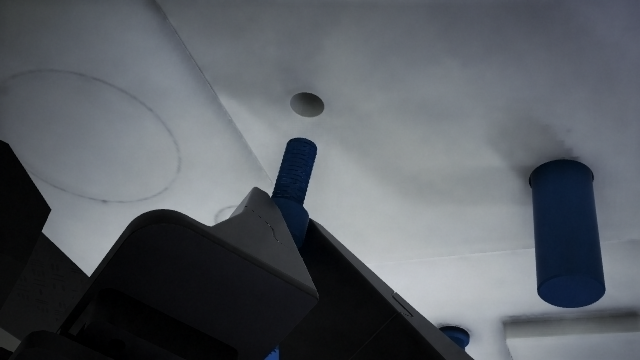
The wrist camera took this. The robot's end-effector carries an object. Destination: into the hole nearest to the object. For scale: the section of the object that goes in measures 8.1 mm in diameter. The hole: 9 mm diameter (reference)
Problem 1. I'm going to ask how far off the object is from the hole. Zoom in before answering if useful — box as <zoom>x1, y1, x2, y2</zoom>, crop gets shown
<zoom>190, 50, 410, 270</zoom>
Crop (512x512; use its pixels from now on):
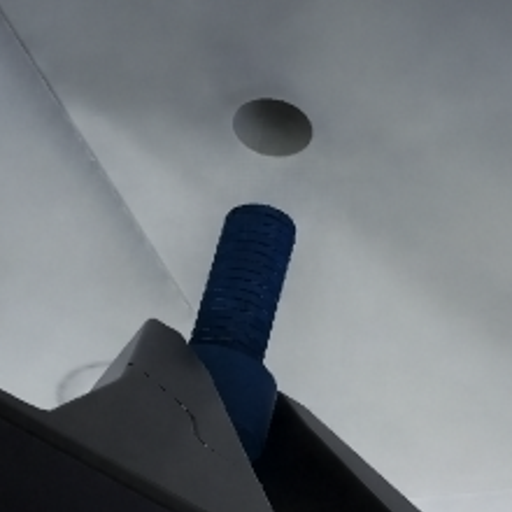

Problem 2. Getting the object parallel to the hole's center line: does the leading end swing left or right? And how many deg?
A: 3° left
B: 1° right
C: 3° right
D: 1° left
A

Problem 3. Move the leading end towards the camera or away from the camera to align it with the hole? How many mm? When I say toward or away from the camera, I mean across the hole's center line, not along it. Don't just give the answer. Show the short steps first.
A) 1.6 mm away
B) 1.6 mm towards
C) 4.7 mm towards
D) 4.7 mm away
Leading end at (261, 225), hole at (271, 129)
Gap along the axis ≈ 10.4 mm
Pushed straight in, it lands at (274, 158)
Its miss has a component of 28.5 px away from the camera
Scale that way ≈ 6.1 px/mm
Offset = 28.5 / 6.1 = 4.7 mm
=> C

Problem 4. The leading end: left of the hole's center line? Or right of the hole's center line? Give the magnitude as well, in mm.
Right, 1.0 mm

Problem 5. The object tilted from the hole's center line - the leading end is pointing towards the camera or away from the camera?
Towards

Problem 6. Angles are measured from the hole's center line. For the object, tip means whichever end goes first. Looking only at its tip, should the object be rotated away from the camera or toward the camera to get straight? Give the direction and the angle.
Away from the camera, 6°

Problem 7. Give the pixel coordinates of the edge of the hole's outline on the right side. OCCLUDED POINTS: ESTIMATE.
(311, 137)

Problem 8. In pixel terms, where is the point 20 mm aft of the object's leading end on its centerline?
(219, 375)

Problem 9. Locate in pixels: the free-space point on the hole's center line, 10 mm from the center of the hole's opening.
(258, 193)

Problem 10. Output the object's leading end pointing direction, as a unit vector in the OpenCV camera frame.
[0.20, -0.81, 0.55]

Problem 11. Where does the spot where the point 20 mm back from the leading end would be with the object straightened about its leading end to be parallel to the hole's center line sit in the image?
(232, 367)
